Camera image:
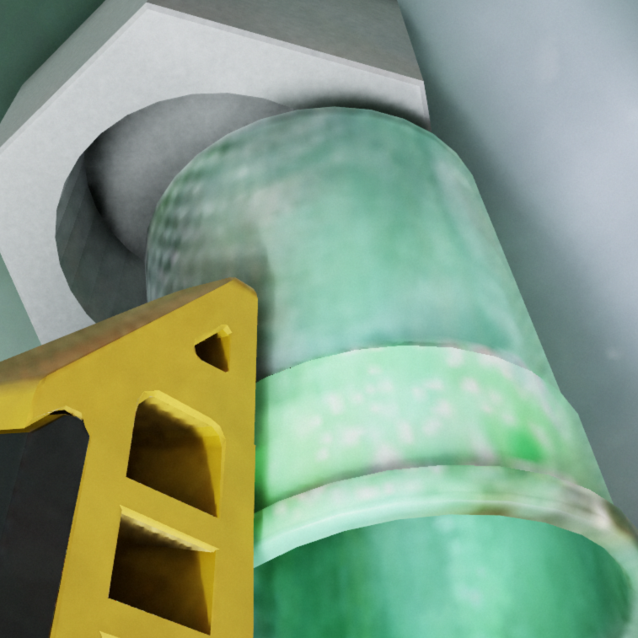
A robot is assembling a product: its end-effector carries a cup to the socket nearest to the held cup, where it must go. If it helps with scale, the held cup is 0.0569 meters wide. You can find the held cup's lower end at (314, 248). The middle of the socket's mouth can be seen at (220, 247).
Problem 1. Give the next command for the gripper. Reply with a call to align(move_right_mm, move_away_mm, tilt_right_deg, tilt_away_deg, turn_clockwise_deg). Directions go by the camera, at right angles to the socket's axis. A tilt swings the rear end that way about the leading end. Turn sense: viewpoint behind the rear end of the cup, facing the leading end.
align(-16.1, 4.2, -7, -7, 0)
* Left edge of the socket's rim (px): (55, 243)
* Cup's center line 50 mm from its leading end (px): (370, 495)
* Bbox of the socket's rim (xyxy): [55, 93, 388, 375]
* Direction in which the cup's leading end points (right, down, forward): [-0.08, -0.63, 0.78]
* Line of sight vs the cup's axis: 40.7 degrees
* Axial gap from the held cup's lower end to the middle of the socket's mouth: 6.4 mm
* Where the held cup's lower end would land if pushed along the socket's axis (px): (313, 228)
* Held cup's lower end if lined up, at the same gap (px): (219, 267)
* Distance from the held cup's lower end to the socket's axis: 16.6 mm
